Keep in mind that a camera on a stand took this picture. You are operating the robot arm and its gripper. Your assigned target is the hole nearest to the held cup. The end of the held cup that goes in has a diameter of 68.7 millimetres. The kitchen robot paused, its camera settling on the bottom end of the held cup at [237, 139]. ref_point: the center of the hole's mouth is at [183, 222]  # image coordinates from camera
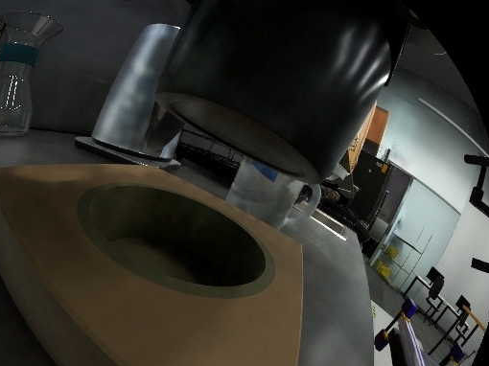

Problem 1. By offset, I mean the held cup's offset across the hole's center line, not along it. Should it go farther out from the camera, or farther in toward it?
Farther out from the camera, 4.9 mm.

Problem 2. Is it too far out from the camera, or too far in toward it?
Too far in toward the camera, 4.9 mm.

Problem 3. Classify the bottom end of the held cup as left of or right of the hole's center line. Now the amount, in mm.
Right, 6.4 mm

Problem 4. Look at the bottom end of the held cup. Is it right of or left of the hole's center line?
Right

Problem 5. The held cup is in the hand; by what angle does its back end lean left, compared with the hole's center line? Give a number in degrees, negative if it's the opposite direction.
-5

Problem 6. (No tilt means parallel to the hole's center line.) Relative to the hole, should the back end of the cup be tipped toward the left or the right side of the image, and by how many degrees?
Toward the left side, 5 degrees

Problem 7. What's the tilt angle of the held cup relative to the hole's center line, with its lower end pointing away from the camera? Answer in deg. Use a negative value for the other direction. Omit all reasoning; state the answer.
-6

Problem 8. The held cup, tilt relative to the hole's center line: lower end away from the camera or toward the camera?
Toward
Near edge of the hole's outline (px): [157, 271]
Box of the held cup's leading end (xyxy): [152, 90, 322, 186]
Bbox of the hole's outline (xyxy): [90, 185, 265, 286]
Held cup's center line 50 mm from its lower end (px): [292, 35]
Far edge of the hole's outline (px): [194, 200]
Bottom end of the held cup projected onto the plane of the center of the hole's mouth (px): [197, 233]
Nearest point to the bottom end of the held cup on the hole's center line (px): [218, 133]
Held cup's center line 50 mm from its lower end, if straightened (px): [285, 23]
